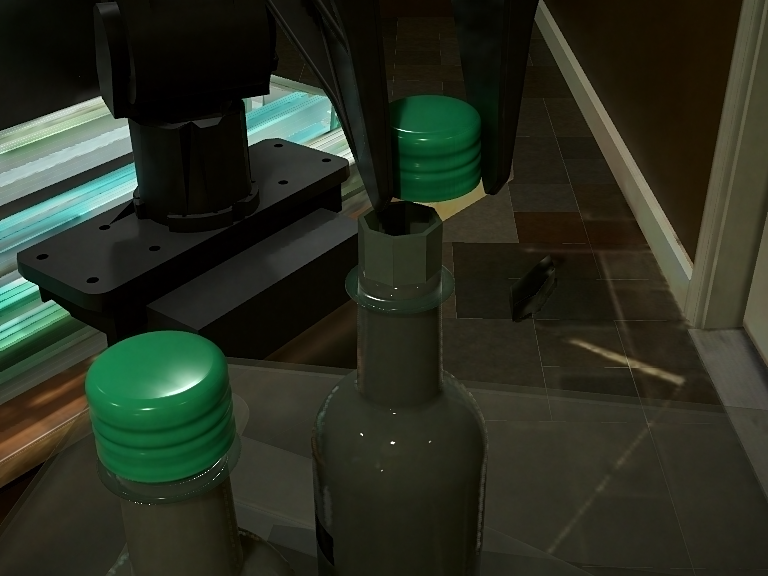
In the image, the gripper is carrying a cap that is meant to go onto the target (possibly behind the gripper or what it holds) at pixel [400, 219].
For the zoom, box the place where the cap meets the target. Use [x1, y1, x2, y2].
[300, 40, 540, 280]
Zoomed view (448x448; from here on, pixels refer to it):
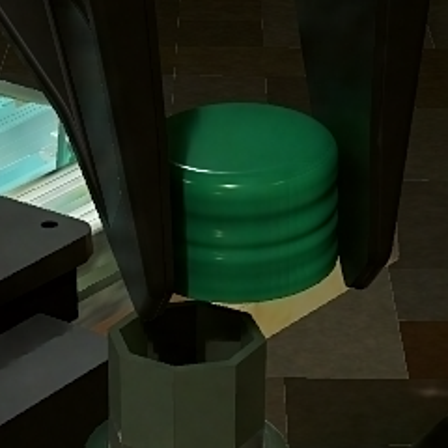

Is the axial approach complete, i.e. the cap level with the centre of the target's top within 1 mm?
No
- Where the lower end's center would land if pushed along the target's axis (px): (237,303)
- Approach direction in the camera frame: [0.01, 0.86, 0.52]
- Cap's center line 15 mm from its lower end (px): (236,148)
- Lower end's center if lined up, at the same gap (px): (187,286)
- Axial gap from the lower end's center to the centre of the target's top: 6.7 mm

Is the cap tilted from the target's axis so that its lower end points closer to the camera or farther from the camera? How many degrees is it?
Farther, 3.1°

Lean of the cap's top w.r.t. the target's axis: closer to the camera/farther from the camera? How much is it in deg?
Closer, 3.1°
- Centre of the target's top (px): (187,334)

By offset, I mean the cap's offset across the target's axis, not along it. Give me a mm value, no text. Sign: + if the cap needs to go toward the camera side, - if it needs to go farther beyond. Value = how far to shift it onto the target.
8.9

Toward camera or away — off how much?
8.9 mm away from the camera.

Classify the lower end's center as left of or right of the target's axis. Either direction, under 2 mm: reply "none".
Right

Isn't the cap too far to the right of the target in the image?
Yes
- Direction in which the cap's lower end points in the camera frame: [0.04, 0.83, 0.56]
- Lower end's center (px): (237,256)
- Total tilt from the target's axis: 3.5°
